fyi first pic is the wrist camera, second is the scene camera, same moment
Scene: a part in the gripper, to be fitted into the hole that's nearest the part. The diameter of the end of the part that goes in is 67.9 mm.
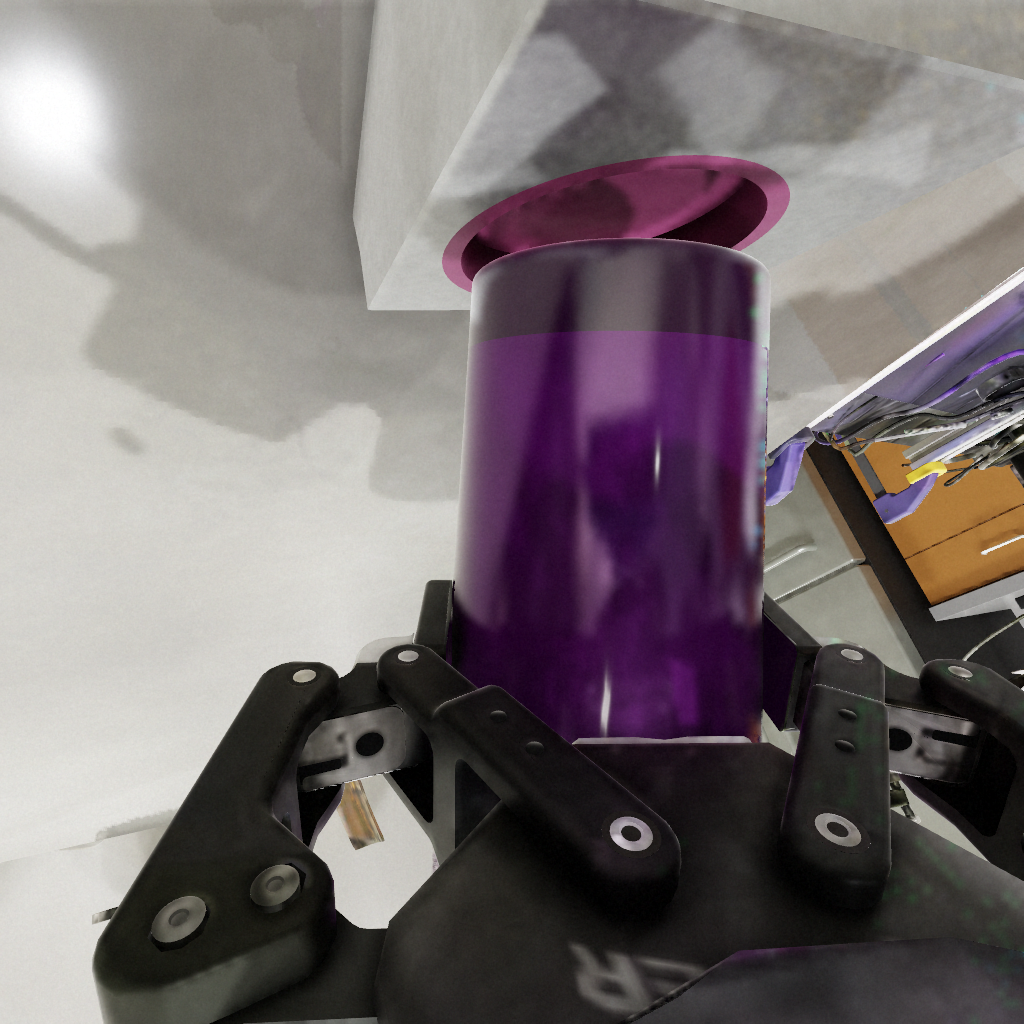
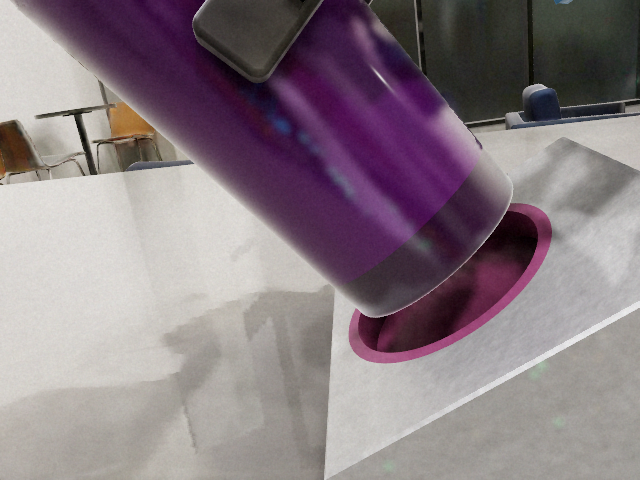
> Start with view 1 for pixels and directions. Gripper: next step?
Tilt the part's back end 9 deg right and 3 deg towards the camera, pivoting on its leading end. Shift the part 4.2 mm away from the camera. Then push it straight in.
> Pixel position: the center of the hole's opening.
(607, 248)
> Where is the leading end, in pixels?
(616, 280)
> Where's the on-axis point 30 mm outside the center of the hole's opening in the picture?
(622, 373)
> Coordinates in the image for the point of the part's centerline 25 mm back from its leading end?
(611, 389)
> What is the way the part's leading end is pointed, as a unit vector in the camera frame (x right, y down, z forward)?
[0.03, -0.99, -0.13]
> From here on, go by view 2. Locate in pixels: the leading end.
(434, 248)
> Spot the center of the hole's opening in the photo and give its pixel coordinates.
(440, 276)
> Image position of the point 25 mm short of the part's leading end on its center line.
(385, 197)
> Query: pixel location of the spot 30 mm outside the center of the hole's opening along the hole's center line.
(391, 210)
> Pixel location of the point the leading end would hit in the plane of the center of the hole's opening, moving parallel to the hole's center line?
(449, 268)
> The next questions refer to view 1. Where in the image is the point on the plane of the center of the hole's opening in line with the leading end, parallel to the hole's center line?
(611, 240)
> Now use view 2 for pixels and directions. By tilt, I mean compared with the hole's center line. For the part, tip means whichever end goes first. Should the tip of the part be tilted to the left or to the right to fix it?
The tip should be tilted to the left.
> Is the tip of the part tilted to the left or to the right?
The tip is tilted to the right.
